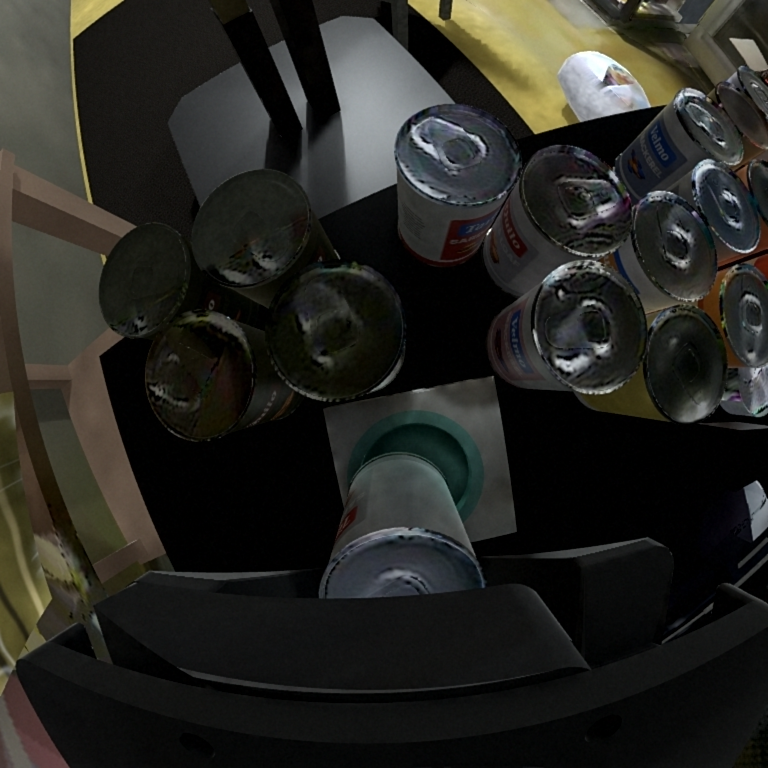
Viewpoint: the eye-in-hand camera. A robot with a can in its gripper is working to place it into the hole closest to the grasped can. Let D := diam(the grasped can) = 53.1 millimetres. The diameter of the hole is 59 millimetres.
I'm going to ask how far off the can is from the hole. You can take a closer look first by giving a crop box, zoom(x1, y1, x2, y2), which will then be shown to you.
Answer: zoom(270, 410, 520, 660)
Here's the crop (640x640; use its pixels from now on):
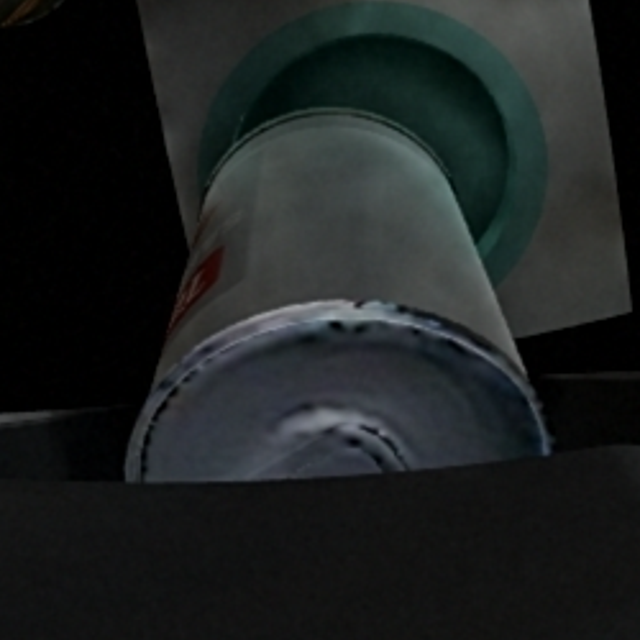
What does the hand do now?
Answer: Tilt the can's tail end 5° to the near side, pivoting on its leading end. Shift the can 0.009 m right and 0.010 m to the near side. Then slide it straight in.
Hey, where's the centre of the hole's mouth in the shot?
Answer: (373, 176)
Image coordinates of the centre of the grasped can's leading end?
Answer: (329, 233)
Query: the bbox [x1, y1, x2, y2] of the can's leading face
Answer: [198, 108, 460, 347]
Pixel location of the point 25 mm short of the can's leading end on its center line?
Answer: (332, 286)
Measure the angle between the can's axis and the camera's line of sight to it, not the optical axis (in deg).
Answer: 22°
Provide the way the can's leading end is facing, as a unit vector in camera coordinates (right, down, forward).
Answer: [0.02, -0.09, 1.00]
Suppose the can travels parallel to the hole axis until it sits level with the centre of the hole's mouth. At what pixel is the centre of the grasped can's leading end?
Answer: (330, 226)
